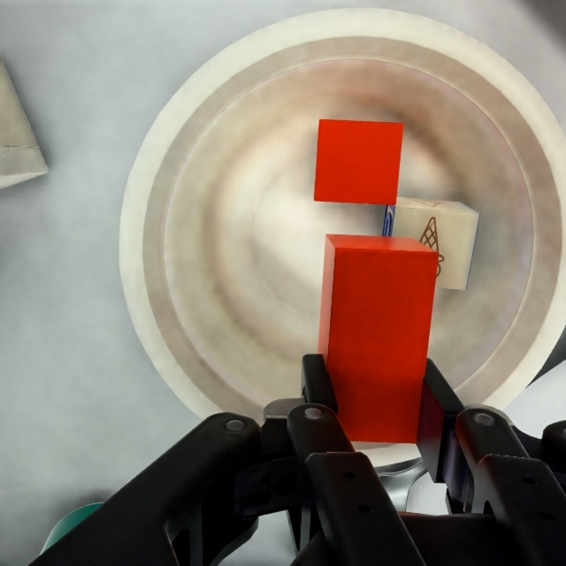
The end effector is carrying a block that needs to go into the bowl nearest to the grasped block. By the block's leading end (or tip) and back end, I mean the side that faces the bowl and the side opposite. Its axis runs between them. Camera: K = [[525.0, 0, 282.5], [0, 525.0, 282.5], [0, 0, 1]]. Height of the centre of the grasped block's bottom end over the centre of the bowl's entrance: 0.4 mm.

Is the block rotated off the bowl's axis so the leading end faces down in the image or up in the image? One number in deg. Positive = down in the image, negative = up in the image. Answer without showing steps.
0.4
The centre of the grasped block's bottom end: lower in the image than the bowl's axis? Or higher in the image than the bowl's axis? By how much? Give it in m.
Lower, 0.0202 m
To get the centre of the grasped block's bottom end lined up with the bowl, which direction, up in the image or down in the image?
Up
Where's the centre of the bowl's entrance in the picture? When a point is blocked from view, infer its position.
[353, 262]
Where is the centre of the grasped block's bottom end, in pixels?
[361, 320]
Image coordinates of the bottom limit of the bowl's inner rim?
[347, 451]
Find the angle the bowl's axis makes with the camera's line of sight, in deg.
14.1°
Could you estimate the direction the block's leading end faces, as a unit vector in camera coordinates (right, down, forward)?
[-0.02, -0.23, 0.97]
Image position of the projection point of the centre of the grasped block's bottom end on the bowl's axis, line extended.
[353, 262]
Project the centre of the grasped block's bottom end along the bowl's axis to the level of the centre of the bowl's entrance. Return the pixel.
[361, 320]
